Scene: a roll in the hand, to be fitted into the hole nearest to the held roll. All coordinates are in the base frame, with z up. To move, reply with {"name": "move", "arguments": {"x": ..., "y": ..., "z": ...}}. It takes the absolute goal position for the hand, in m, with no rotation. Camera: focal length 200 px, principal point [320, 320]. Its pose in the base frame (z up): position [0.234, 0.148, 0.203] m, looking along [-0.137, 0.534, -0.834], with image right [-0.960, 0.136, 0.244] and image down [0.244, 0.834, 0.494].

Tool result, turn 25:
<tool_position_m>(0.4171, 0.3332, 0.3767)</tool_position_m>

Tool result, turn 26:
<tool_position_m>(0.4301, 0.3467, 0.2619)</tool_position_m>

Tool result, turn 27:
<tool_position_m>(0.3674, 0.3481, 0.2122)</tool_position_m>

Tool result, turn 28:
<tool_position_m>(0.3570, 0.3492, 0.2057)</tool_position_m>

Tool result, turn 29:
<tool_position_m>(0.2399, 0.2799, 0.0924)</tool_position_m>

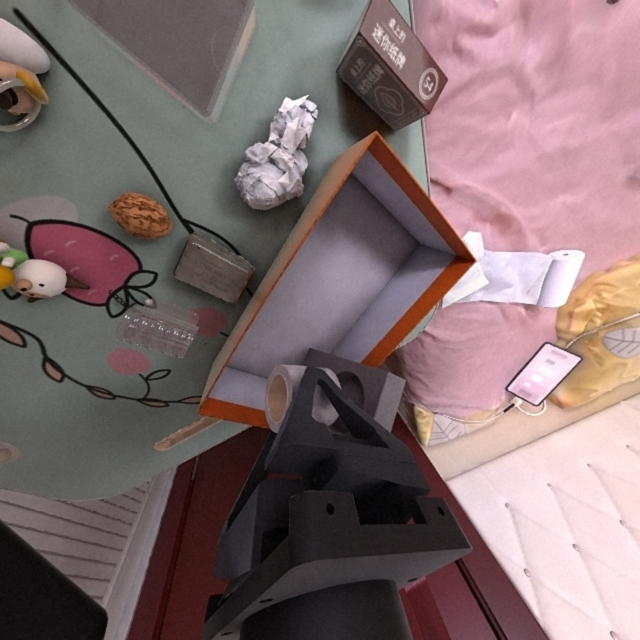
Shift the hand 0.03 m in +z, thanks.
{"name": "move", "arguments": {"x": 0.2399, "y": 0.2799, "z": 0.1224}}
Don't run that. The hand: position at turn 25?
(0.4171, 0.3332, 0.3767)
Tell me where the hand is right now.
(0.2399, 0.2799, 0.0924)
